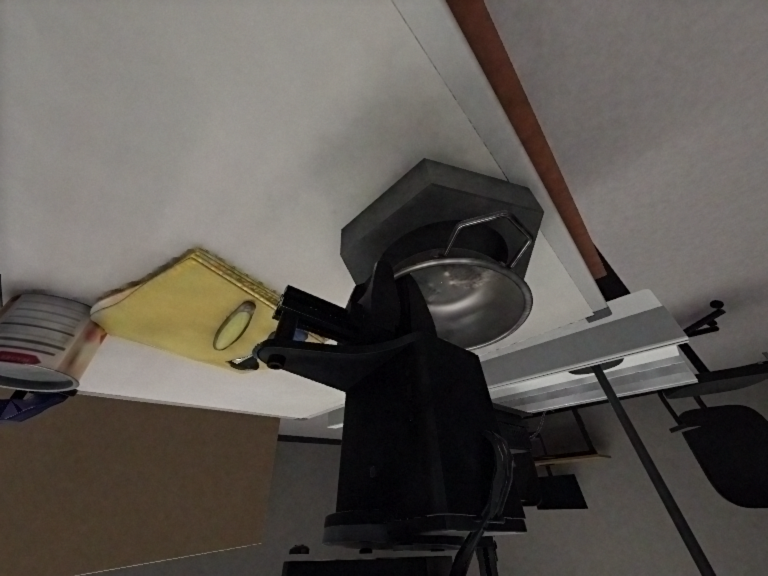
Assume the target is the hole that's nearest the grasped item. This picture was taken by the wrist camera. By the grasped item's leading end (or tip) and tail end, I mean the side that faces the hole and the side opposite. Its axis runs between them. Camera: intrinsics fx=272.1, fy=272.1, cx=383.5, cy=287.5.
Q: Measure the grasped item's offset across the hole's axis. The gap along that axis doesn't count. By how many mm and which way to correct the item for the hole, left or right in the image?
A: 1.7 mm right

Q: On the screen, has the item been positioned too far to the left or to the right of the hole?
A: It has been positioned too far to the left.

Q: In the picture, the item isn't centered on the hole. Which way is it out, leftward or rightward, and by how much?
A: Leftward, 1.7 mm

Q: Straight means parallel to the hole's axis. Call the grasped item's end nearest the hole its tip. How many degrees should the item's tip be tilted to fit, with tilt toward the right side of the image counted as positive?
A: -5°

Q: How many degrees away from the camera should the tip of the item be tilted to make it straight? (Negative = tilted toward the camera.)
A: -5°

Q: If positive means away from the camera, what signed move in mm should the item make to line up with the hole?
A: -4.9 mm

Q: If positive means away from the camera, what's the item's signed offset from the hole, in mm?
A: +4.9 mm

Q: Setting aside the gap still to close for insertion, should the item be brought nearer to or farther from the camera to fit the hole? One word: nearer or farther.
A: nearer
